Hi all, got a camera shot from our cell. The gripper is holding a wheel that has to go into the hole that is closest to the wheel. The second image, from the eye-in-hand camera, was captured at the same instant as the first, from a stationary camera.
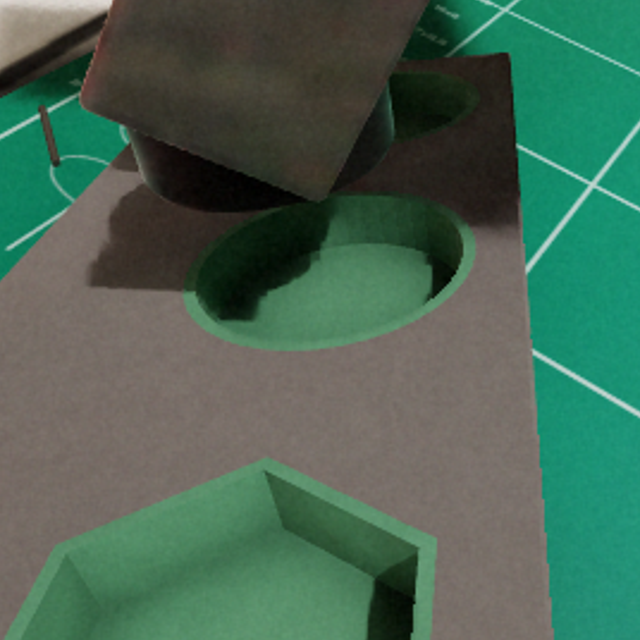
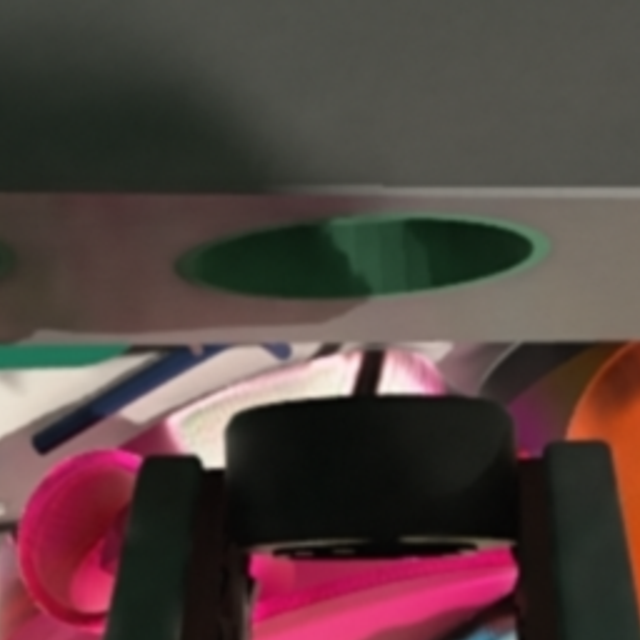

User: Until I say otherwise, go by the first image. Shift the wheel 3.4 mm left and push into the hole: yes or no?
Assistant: No. That move goes the wrong way. Move the wheel 3.4 mm right. Then slide it straight in.
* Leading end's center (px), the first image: (273, 157)
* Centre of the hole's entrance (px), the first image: (330, 258)
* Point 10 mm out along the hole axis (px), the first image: (311, 173)
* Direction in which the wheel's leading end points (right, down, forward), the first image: [0.10, 0.82, 0.57]
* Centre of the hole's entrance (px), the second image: (360, 261)
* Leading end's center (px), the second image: (367, 414)
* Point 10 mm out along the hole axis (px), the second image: (367, 379)
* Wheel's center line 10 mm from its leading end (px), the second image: (373, 535)
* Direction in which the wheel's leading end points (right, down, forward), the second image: [-0.02, -0.96, 0.27]
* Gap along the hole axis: 12.4 mm
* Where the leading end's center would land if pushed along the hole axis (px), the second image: (358, 270)
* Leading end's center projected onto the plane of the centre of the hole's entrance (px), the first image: (299, 263)

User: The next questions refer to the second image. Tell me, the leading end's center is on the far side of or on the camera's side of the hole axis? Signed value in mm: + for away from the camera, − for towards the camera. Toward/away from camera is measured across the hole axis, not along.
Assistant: 3.4

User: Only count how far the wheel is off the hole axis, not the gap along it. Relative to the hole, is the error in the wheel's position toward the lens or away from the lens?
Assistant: Away from the lens

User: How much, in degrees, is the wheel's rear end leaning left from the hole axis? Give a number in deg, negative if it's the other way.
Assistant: 1
